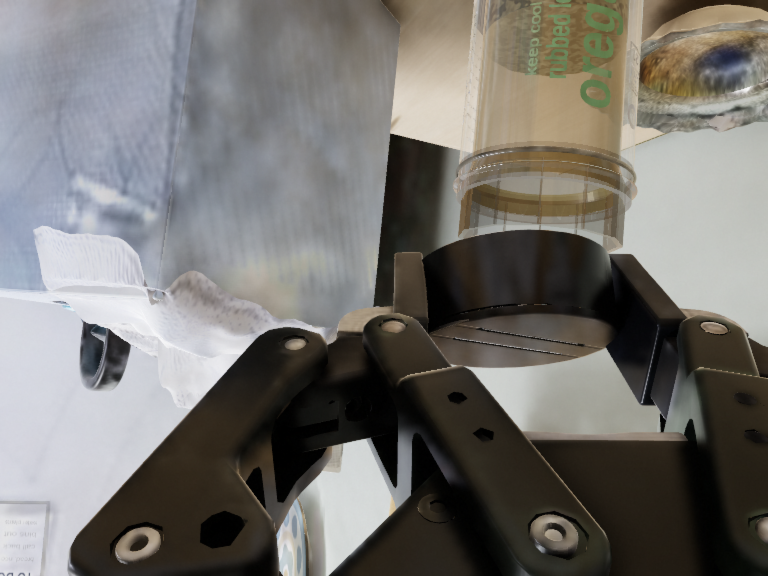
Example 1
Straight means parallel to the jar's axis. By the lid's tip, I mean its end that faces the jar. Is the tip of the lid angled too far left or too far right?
Too far left
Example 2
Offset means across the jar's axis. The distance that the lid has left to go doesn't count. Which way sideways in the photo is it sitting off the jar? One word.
left
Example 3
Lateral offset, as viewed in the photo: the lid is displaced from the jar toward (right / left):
Left
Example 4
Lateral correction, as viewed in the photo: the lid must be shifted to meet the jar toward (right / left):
Right
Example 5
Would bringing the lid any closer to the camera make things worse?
Yes
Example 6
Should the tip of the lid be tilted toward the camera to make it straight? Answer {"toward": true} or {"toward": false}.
{"toward": true}
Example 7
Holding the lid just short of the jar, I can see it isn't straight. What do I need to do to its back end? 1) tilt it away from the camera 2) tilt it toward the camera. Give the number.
1
